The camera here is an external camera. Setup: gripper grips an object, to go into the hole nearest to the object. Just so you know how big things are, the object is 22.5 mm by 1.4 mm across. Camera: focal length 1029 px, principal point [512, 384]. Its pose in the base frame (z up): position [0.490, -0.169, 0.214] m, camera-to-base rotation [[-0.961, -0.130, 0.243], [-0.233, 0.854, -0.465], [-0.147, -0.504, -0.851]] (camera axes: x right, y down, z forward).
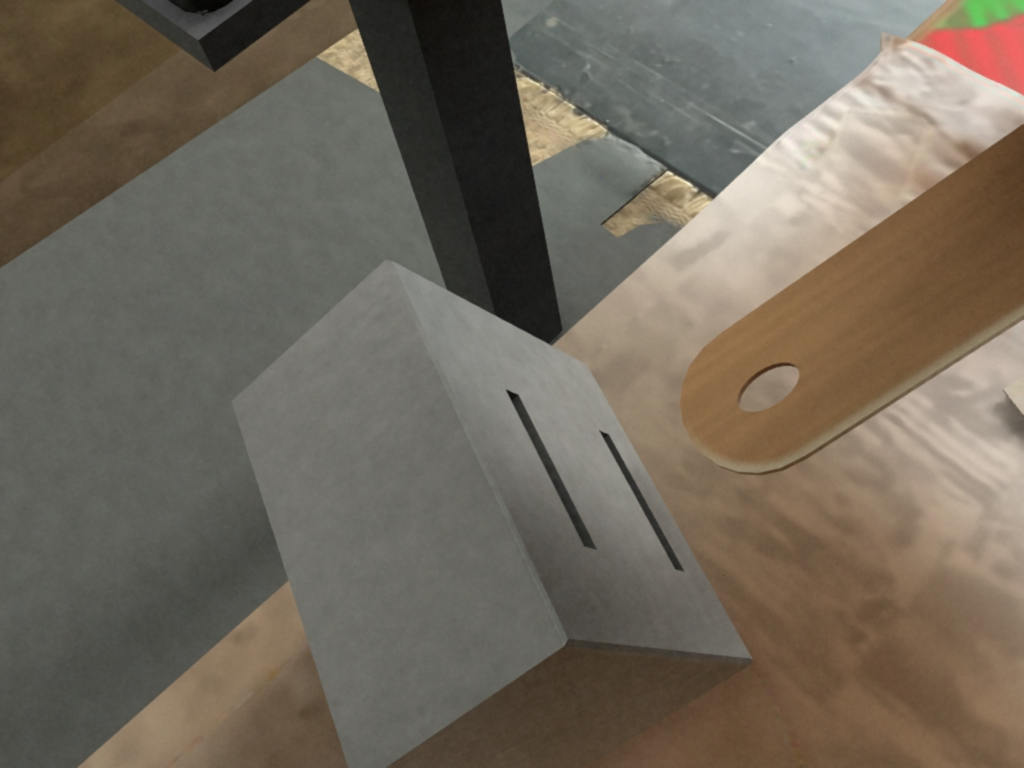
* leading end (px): [691, 440]
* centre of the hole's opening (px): [640, 498]
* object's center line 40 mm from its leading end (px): [941, 274]
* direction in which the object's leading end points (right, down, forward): [-0.79, 0.57, 0.23]
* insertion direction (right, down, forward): [-0.73, 0.59, 0.33]
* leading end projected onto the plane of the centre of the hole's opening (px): [633, 482]
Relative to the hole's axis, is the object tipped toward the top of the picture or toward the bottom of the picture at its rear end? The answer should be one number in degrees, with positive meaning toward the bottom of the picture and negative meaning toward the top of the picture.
2
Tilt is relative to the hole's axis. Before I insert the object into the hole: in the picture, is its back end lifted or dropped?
Dropped
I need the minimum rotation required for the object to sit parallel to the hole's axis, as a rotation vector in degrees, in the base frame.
[-4, 5, 0]
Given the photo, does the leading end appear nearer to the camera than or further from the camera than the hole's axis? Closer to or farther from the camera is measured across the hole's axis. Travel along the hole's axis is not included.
further
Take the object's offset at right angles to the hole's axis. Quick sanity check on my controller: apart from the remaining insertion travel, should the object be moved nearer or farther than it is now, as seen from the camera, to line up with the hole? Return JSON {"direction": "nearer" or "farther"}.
{"direction": "nearer"}
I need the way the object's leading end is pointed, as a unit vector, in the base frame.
[0.74, 0.56, -0.37]
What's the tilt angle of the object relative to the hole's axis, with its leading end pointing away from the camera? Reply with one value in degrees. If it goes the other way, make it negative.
-6
